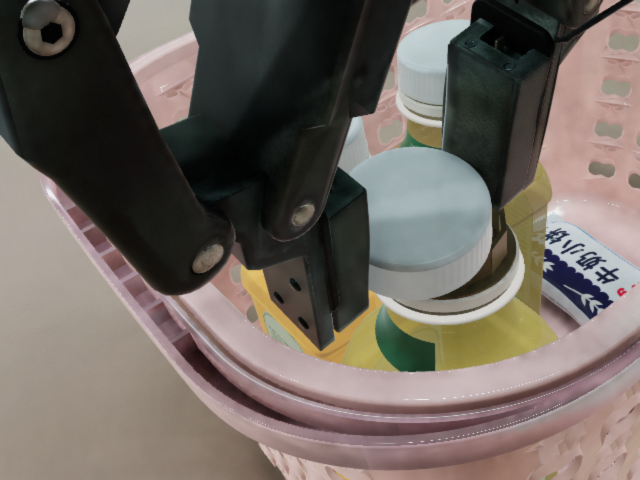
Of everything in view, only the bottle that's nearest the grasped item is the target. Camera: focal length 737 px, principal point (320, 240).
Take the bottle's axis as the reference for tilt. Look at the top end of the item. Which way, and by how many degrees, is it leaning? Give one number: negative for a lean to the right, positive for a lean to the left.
-2°
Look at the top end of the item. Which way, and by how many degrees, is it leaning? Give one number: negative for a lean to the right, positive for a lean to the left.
-2°
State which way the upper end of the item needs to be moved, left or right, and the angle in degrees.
Left, 2 degrees
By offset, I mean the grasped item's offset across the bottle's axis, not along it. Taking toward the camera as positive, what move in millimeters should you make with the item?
-8.4 mm
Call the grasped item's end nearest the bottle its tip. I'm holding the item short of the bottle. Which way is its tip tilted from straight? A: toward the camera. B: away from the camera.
B
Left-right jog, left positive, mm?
-7.7 mm
